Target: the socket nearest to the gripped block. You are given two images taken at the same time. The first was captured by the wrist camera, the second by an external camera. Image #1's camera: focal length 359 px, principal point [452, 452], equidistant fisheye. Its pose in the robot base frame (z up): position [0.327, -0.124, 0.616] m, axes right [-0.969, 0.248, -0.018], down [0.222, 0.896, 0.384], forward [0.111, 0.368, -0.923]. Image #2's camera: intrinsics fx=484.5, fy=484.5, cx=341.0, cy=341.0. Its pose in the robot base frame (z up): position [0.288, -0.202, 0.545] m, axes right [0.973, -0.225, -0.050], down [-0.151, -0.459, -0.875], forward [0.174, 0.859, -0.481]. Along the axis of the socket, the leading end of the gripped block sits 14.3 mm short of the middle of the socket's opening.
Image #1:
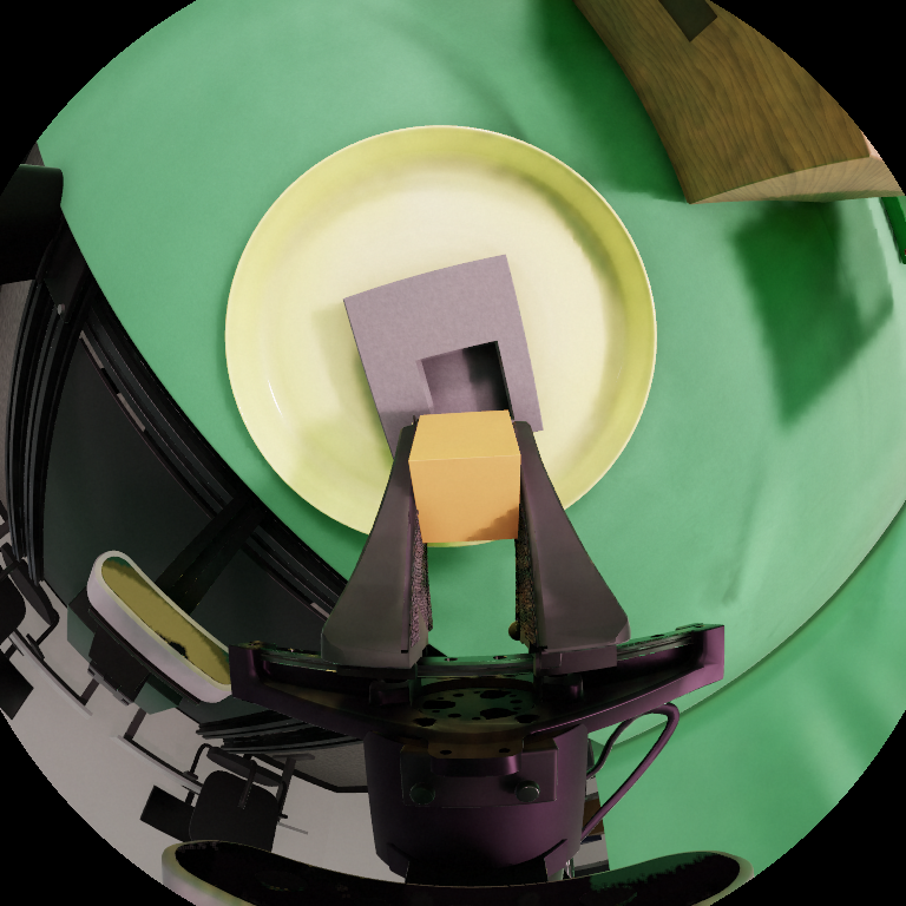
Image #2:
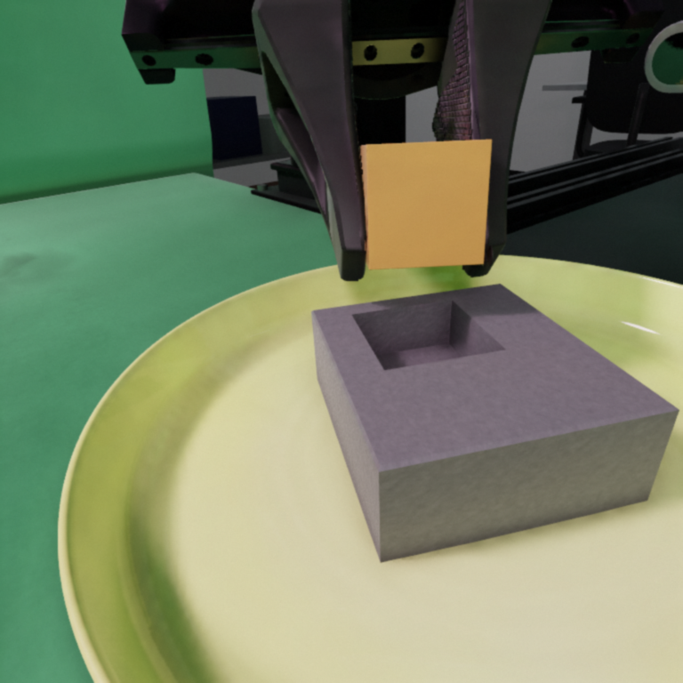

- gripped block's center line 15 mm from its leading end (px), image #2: [416, 200]
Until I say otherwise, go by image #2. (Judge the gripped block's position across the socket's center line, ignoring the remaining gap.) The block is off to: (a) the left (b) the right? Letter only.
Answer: a
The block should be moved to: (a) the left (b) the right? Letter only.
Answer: b
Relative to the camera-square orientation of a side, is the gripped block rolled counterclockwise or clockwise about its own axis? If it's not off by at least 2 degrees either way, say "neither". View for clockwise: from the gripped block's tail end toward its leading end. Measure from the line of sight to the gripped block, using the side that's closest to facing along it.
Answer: counterclockwise
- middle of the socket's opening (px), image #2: [422, 330]
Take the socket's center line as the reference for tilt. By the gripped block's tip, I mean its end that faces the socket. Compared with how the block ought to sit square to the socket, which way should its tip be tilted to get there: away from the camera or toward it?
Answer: Away from the camera
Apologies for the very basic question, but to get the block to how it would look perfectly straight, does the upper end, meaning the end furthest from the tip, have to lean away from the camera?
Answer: No
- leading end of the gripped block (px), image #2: [415, 255]
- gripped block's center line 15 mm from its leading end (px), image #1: [467, 475]
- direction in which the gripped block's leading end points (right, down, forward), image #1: [0.02, -0.50, 0.87]
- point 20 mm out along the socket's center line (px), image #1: [467, 404]
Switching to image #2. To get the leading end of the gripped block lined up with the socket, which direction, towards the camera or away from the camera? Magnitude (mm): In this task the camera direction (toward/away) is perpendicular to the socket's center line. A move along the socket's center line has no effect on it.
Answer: 18.5 mm towards
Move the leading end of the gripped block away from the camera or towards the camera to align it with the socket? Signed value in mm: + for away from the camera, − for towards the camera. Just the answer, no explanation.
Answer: -18.5
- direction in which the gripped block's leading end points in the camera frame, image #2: [0.04, 0.93, 0.36]
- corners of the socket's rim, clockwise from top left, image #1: [415, 360], [497, 340], [514, 420], [437, 438]
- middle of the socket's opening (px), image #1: [466, 390]
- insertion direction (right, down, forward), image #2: [0.05, 0.88, 0.48]
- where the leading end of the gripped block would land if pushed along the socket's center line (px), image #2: [414, 301]
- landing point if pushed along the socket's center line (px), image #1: [465, 437]
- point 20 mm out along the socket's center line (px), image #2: [424, 258]
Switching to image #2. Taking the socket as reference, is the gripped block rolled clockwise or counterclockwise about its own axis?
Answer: clockwise
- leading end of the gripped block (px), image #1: [466, 451]
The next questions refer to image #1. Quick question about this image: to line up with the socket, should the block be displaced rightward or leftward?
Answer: It should be displaced rightward.
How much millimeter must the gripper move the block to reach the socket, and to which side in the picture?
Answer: 1.3 mm to the right
